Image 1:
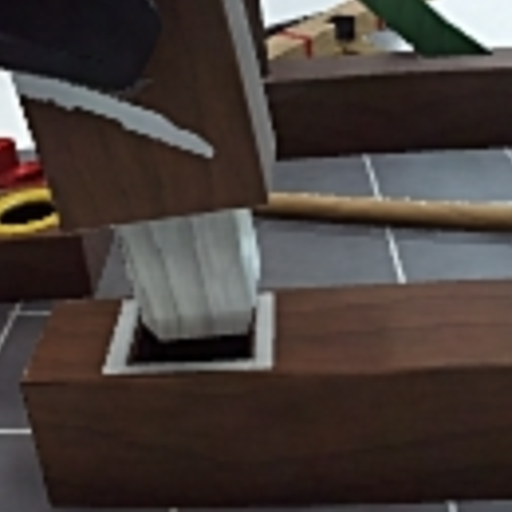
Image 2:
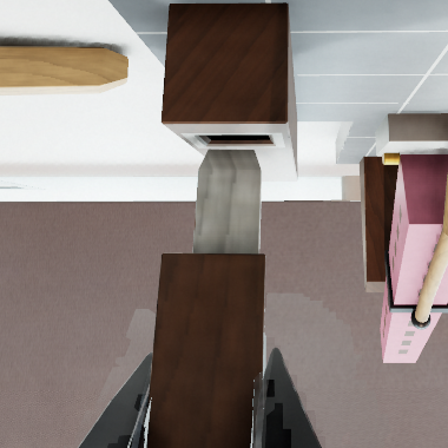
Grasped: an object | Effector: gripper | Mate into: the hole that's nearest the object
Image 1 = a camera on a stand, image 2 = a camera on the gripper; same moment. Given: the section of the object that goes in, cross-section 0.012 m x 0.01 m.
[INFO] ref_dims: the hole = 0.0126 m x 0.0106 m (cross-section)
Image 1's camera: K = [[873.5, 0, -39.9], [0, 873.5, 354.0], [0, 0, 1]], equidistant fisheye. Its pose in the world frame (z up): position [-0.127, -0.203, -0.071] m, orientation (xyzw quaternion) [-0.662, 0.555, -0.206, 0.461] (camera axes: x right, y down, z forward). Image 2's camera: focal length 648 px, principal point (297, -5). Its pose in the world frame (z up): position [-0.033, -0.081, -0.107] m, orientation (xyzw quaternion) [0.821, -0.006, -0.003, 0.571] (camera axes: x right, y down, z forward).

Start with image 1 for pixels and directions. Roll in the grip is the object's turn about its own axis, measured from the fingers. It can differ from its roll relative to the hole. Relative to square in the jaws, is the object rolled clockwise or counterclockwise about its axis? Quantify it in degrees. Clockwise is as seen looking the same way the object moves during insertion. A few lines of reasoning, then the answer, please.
Across its leading end, its midline runs from (161, 322) to (256, 313)
Square in the fingers, that would run from (161, 323) to (256, 312)
So it's rolled about 1° clockwise
Answer: clockwise, 1°

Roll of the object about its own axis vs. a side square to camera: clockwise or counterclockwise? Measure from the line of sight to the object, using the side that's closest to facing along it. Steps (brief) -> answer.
Across its leading end, its midline runs from (161, 322) to (256, 313)
Square to the camera, that would run from (161, 328) to (255, 307)
So it's rolled about 14° clockwise
Answer: clockwise

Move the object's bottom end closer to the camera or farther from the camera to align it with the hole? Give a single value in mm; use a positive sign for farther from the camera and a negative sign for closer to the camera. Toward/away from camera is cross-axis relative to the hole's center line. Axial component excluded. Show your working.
Image 1: leading end at (208, 318), hole at (192, 331)
Image 2: leading end at (232, 155), hole at (236, 140)
Let g be the gap along the axis, d the offset away from image 1's camera, and s the offset to the right in image 1
s ≈ 1.9 mm
In image 1 it looks 1.2 mm out along the axis: 0.86 g + 0.51 d - 0.01 s = 1.2
In image 2 it looks -0.7 mm across the axis (right is positive): 0.97 d + 0.24 s = -0.7
Solving: g = 2.1 mm, d = -1.2 mm
Answer: +1.2

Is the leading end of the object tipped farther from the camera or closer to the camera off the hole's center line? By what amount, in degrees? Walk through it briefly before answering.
If it were straight, the object would be seen about 60° from end-on
It's seen about 60° from end-on
Its rear end leans 60 - 60 = 0°
Answer: 0°

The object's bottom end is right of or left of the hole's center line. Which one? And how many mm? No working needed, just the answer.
right, 1.9 mm

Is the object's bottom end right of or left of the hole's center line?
right

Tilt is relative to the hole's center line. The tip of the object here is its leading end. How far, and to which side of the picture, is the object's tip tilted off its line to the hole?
5° to the right

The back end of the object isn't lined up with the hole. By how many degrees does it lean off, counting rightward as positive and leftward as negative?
-5°
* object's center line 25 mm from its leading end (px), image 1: (154, 98)
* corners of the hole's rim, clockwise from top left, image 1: (140, 309), (253, 303), (251, 357), (126, 362)
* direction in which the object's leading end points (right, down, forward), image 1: [0.32, 0.83, 0.46]
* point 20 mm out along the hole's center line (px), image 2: (233, 271)
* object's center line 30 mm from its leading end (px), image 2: (222, 359)
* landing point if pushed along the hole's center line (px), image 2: (233, 142)
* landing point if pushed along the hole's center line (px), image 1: (210, 335)

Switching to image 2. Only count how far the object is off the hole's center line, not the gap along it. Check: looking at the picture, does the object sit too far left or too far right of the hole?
Too far left

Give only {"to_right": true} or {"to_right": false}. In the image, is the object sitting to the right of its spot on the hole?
{"to_right": false}
